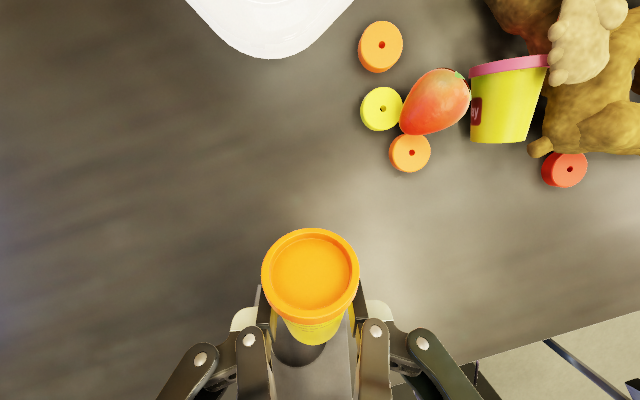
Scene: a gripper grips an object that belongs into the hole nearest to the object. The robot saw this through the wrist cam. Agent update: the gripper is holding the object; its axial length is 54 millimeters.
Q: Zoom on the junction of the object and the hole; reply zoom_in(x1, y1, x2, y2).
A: zoom_in(230, 210, 420, 400)
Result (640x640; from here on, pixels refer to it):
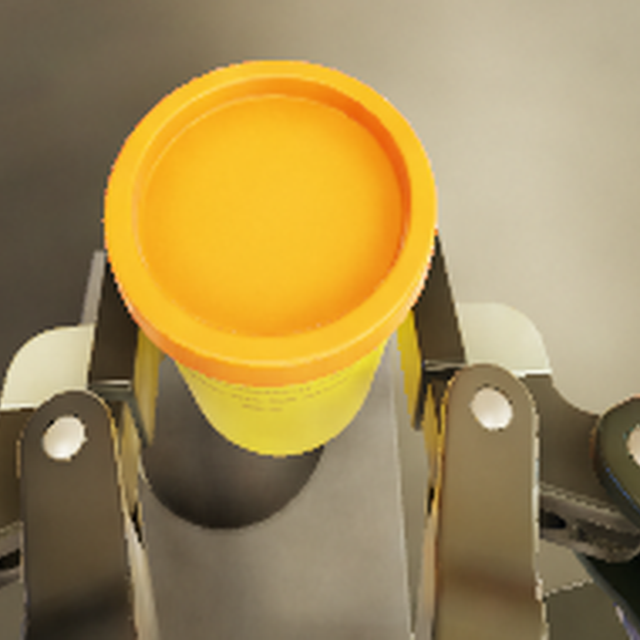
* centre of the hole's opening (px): [230, 401]
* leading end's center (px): [281, 345]
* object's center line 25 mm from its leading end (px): [277, 282]
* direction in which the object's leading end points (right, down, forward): [0.01, 0.76, 0.65]
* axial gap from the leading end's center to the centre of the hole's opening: 18.8 mm
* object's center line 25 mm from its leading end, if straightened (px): [279, 294]
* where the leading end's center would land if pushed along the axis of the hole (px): [282, 376]
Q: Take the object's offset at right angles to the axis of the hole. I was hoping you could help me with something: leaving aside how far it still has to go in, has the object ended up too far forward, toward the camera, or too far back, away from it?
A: back
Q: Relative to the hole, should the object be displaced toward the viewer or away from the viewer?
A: Toward the viewer
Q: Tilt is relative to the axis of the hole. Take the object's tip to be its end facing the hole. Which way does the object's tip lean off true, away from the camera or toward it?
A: Toward
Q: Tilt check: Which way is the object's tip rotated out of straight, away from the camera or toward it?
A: The tip is rotated 5° toward the camera.
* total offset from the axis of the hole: 11.7 mm
